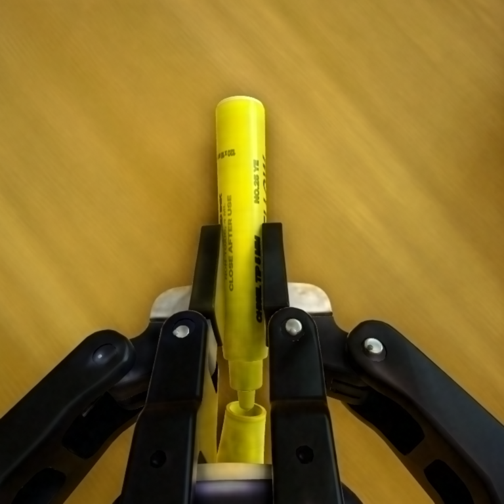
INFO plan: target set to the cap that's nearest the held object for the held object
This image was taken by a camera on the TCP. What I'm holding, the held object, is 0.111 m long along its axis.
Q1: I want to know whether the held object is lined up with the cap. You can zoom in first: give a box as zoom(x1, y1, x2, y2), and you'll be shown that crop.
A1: zoom(160, 300, 330, 470)
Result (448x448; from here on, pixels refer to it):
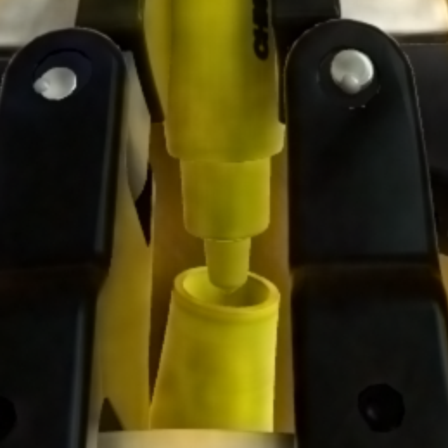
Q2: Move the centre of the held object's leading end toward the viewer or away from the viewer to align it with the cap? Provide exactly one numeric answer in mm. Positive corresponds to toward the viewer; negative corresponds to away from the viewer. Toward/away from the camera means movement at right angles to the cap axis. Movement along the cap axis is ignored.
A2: -8.5
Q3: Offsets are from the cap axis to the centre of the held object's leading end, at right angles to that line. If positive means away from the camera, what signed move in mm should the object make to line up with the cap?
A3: +8.5 mm
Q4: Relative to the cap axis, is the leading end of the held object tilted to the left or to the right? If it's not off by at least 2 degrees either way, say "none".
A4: right
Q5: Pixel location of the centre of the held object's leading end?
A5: [228, 295]
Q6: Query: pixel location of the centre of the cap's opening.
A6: [226, 287]
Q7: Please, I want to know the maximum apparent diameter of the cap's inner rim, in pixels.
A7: 87
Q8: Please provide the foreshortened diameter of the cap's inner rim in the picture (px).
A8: 36
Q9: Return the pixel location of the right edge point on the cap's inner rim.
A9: [270, 293]
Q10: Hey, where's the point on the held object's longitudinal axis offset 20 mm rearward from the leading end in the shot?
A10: [225, 142]
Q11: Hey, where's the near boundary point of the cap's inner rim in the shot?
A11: [224, 306]
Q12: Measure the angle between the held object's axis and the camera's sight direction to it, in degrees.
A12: 69
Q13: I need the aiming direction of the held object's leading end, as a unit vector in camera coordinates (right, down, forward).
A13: [0.02, 1.00, -0.07]
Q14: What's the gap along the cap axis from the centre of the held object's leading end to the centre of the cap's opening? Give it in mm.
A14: 2.5 mm
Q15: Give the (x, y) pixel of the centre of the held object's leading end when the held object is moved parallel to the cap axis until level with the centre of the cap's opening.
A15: [226, 314]
